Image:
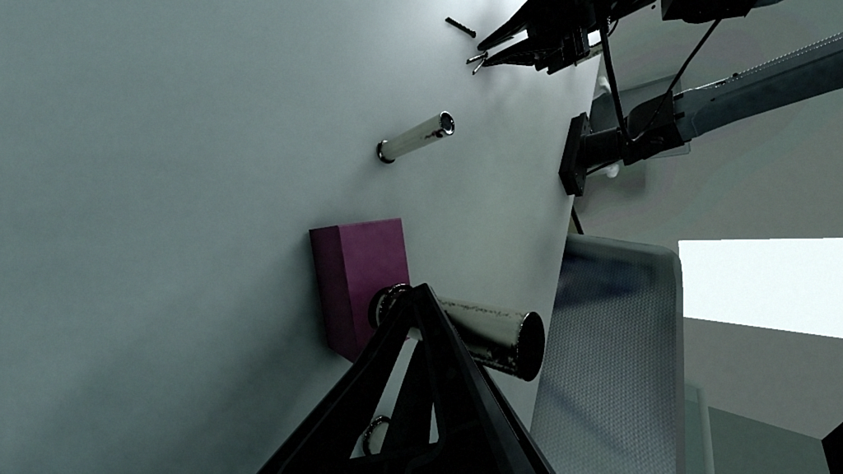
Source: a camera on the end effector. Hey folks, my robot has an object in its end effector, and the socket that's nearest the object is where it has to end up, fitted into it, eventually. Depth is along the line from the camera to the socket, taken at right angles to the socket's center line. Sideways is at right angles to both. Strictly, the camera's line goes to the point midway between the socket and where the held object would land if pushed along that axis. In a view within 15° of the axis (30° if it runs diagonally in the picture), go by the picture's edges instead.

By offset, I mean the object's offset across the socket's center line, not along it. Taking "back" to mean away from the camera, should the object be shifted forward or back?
back
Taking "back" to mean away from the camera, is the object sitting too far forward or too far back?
too far forward
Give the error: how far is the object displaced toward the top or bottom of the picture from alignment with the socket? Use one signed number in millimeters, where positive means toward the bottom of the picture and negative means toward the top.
-1.4 mm
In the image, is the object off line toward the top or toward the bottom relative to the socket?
Toward the top
